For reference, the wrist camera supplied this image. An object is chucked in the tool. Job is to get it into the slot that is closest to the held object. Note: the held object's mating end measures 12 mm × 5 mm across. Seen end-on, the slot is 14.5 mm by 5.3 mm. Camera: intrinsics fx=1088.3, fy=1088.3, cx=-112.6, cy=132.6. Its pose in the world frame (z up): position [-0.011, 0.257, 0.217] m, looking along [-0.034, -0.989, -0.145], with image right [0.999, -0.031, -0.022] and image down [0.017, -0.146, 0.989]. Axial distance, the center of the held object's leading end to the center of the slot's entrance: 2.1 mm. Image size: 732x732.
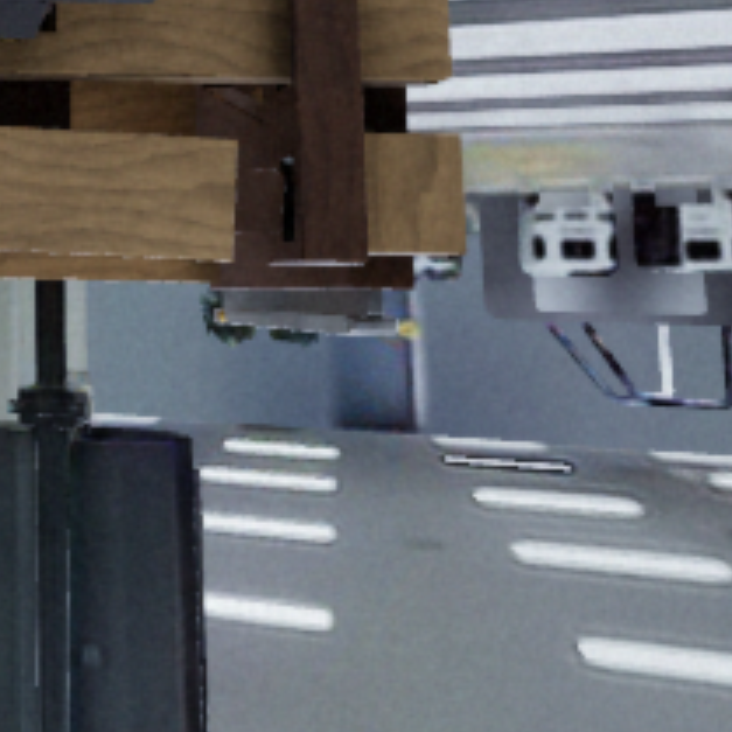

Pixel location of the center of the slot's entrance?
(287, 199)

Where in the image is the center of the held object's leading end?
(280, 202)

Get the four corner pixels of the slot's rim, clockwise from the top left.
(281, 162), (291, 159), (293, 237), (283, 239)

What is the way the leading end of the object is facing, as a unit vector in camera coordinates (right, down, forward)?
[1.00, 0.06, 0.07]

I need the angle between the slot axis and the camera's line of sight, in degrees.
72

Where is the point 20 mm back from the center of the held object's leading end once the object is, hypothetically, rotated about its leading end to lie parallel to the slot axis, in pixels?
(171, 200)

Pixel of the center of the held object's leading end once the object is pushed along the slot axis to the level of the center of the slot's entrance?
(291, 202)

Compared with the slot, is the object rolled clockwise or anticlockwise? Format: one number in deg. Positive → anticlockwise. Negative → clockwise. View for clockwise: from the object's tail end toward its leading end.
-6

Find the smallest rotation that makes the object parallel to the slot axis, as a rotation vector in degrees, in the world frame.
[0, 1, 6]

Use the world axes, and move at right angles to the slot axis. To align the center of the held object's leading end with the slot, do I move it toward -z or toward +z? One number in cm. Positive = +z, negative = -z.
-0.08

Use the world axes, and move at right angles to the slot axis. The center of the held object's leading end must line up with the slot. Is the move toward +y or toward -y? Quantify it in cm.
0.24 cm -y

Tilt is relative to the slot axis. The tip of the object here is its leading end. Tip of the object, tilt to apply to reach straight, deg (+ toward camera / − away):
6°

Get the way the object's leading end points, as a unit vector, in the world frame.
[0.99, -0.11, 0.02]
